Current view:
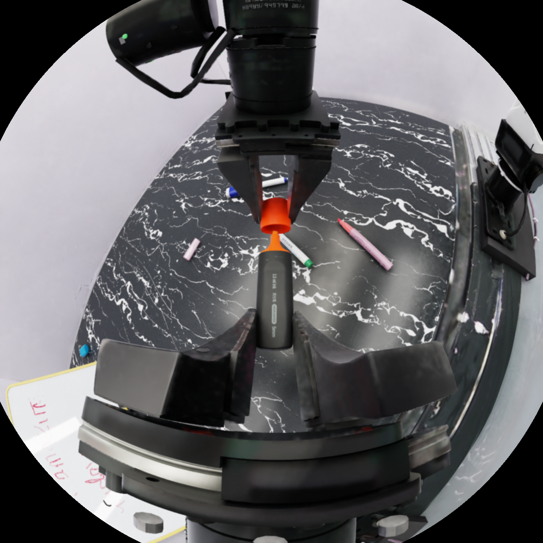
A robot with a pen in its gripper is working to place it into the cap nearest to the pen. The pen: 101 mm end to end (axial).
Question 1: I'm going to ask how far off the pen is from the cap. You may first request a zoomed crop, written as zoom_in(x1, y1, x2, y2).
zoom_in(230, 210, 330, 310)
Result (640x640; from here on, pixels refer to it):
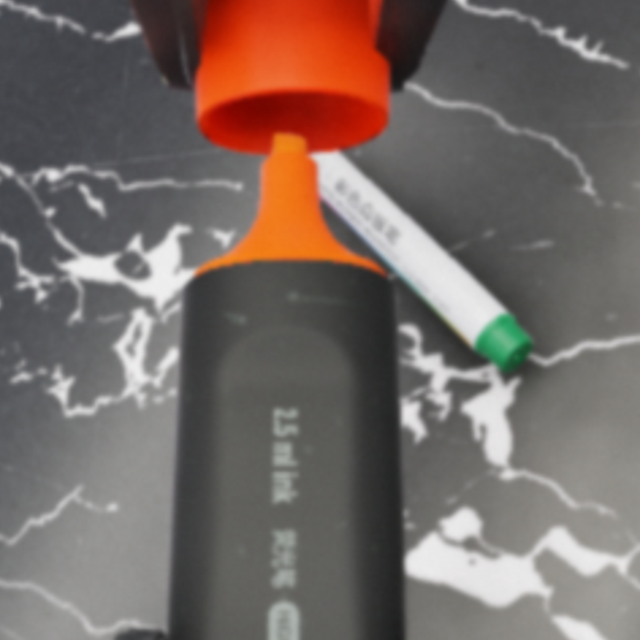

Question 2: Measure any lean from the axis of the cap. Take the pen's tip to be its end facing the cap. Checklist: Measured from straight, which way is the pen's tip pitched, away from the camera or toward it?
The tip is pitched 7° away from the camera.

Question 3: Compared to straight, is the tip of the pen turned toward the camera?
No

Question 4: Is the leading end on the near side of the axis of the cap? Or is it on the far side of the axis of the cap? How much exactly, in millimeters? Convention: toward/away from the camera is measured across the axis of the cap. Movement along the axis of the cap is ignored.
0.1 mm to the far side
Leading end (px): (289, 133)
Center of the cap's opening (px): (293, 123)
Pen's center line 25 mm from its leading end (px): (288, 281)
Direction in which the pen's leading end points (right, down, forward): [0.02, -0.87, 0.49]
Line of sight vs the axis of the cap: 56 deg
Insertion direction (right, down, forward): [0.01, -0.92, 0.38]
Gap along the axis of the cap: 1.6 mm
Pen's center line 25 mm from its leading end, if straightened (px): (290, 293)
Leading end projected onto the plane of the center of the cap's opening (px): (289, 123)
